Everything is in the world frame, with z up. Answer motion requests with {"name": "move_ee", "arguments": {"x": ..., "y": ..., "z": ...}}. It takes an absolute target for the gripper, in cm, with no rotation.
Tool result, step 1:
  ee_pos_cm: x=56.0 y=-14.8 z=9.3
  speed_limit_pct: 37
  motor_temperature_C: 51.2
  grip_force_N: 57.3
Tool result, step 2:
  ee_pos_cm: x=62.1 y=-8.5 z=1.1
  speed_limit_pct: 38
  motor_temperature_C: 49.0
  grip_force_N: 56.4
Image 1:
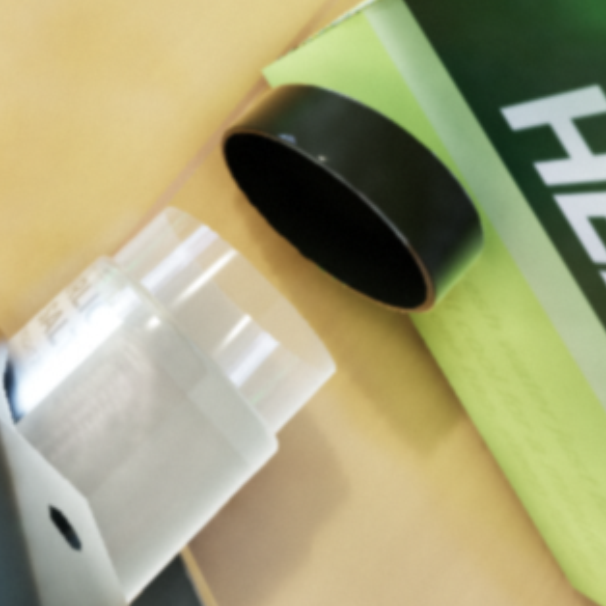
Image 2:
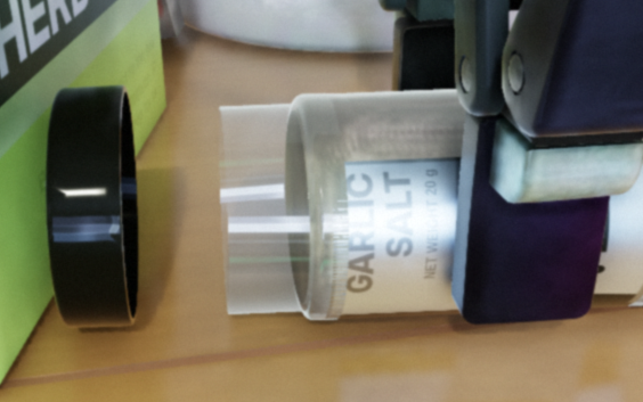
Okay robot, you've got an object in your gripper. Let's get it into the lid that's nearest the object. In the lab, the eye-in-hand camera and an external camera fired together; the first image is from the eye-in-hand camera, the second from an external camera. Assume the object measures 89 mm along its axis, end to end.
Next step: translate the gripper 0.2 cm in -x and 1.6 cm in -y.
{"name": "move_ee", "arguments": {"x": 61.9, "y": -10.1, "z": 1.1}}
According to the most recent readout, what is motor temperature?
49.0 C
